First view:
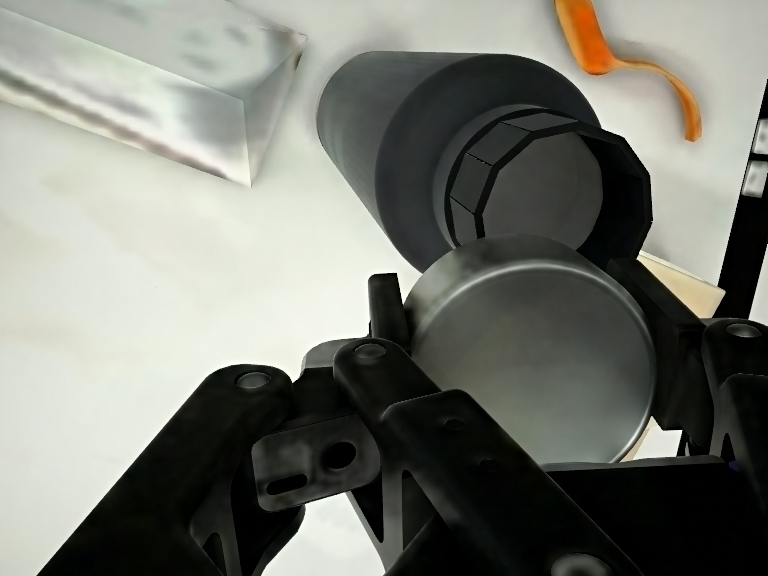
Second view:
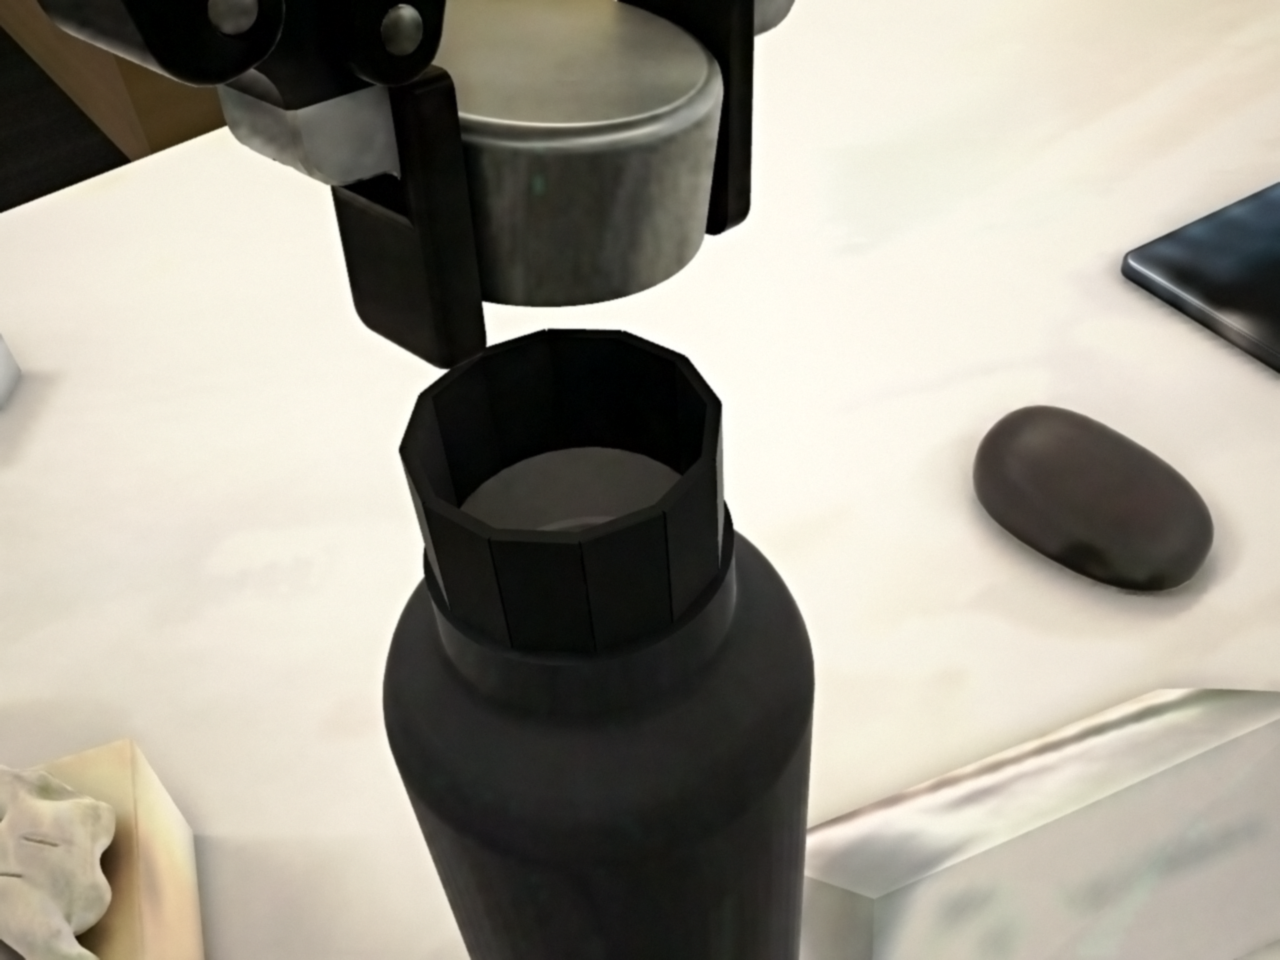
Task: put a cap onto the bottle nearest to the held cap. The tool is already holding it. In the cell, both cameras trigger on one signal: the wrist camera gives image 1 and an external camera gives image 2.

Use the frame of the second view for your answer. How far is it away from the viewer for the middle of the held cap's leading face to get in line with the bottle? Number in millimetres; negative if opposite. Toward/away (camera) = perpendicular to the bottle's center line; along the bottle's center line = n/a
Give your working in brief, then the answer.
The second view: leading end at [533, 213], bottle at [561, 424]
The first view: leading end at [508, 344], bottle at [565, 218]
Let g be the gap along the axis, d the offset away from the second view's camera, and s the offset to the right in the second view
s ≈ 0.6 mm
In the second view it looks 30.8 mm out along the axis: 0.75 g + 0.67 d = 30.8
In the first view it looks 29.9 mm across the axis (down is positive): 0.99 d - 0.11 s = 29.9
Solving: g = 14.0 mm, d = 30.3 mm
=> -30.3
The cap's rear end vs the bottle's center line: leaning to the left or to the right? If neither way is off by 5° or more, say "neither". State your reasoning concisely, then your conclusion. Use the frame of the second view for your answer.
Leading end at [533, 213]
20 mm back along its center line: [537, 79]
If it were straight, that would be at [513, 83]
The difference has a component of 24.1 px to the right
At about 7.5 px/mm, that's 24.1 / 7.5 = 3.2 mm
Its rear end leans asin(3.2 / 20) = 9° that way, so its leading end points to the left
=> Right
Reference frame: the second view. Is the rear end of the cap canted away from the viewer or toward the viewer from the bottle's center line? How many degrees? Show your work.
Leading end at [533, 213]
20 mm back along its center line: [537, 79]
If it were straight, that would be at [513, 83]
The difference has a component of 3.2 px away from the viewer
At about 3.49 px/mm, that's 3.2 / 3.49 = 0.9 mm
Its rear end leans asin(0.9 / 20) = 3° that way, so its leading end points toward the viewer
=> 3° away
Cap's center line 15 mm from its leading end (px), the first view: [521, 370]
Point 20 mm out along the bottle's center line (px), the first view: [605, 239]
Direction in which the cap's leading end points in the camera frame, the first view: [-0.02, -0.26, 0.97]
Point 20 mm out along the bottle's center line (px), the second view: [542, 305]
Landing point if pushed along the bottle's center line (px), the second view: [545, 294]
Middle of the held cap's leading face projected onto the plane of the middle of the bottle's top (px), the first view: [488, 321]
